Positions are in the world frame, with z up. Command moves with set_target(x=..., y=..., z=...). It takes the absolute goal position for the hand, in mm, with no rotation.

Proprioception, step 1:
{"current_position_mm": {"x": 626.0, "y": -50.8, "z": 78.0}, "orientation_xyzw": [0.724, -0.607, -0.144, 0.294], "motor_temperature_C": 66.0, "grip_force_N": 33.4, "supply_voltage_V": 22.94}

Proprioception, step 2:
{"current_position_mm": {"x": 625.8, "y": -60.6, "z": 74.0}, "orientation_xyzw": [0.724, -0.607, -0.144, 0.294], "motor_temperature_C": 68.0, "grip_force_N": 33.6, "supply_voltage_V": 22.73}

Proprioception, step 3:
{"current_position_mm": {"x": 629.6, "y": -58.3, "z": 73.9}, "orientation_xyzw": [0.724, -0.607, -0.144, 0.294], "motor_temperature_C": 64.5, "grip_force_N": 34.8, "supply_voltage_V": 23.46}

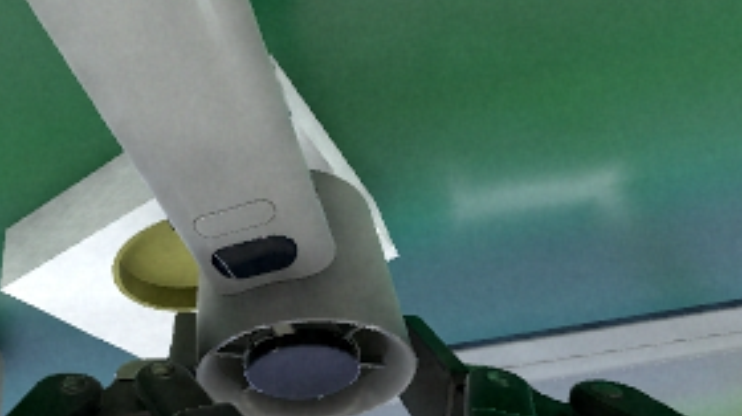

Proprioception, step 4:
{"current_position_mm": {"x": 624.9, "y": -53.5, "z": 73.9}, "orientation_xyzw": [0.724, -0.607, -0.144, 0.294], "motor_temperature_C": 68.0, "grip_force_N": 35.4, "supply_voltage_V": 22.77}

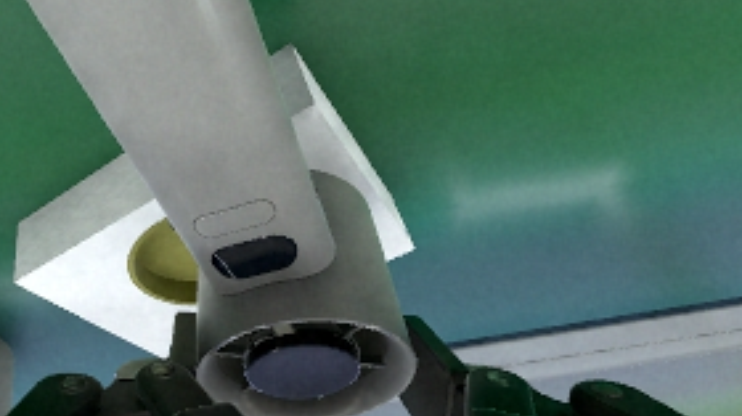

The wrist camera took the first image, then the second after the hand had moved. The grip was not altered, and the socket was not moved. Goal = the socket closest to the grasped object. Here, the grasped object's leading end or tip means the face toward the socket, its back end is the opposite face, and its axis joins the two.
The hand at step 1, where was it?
{"x": 626.0, "y": -50.8, "z": 78.0}
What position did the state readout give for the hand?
{"x": 624.9, "y": -53.5, "z": 73.9}
